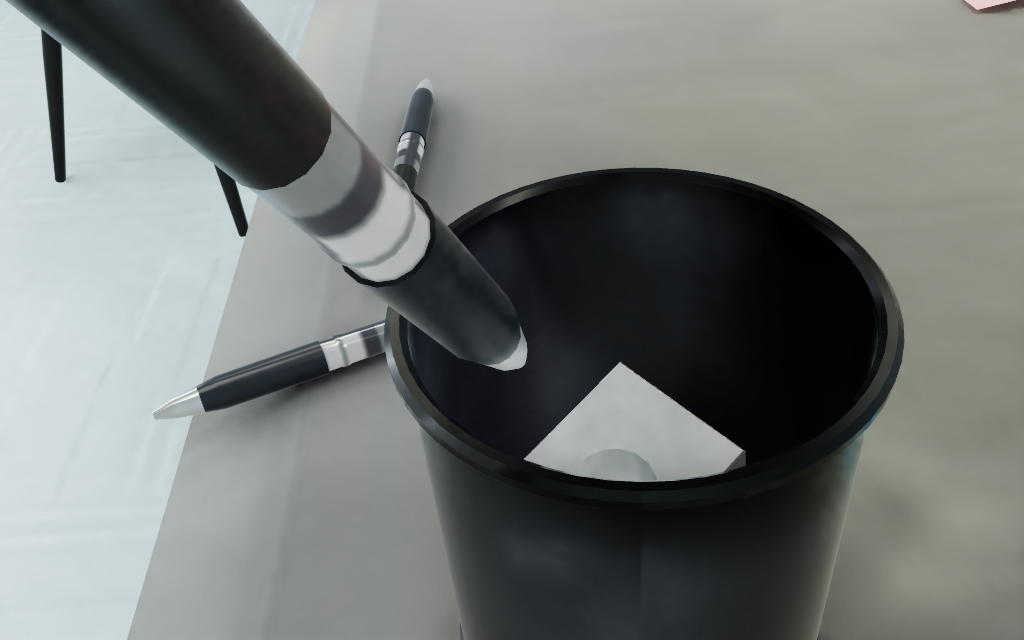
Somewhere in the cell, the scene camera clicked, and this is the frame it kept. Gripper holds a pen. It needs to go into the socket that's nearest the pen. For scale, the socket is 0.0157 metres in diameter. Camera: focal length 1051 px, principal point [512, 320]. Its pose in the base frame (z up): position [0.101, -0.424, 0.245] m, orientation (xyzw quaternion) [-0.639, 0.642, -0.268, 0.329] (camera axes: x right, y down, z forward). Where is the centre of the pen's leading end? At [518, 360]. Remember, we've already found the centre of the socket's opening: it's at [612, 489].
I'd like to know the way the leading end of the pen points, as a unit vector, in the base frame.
[0.54, -0.18, -0.82]
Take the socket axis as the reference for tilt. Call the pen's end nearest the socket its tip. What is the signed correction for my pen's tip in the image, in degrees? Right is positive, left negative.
-8.7°
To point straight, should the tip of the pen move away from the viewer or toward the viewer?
toward
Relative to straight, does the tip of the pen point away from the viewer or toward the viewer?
away
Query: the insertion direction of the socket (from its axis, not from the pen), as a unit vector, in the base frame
[0.27, -0.10, -0.96]
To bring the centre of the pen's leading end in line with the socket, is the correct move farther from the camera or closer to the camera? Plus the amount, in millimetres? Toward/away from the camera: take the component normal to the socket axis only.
4.7 mm closer
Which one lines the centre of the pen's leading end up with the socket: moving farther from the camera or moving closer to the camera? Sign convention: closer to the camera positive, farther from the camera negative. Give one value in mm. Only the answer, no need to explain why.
4.7
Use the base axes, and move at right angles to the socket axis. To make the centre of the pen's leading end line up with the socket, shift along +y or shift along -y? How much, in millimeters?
9.3 mm -y
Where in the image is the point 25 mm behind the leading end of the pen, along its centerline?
[466, 312]
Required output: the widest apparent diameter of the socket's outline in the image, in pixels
91
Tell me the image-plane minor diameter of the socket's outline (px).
82
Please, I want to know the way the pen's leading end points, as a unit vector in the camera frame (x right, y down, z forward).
[0.27, 0.28, 0.92]
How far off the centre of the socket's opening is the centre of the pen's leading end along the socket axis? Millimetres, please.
41.3 mm
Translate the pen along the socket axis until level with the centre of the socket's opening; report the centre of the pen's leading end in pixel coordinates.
[560, 480]
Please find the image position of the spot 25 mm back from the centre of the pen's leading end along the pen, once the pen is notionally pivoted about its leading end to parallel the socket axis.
[482, 259]
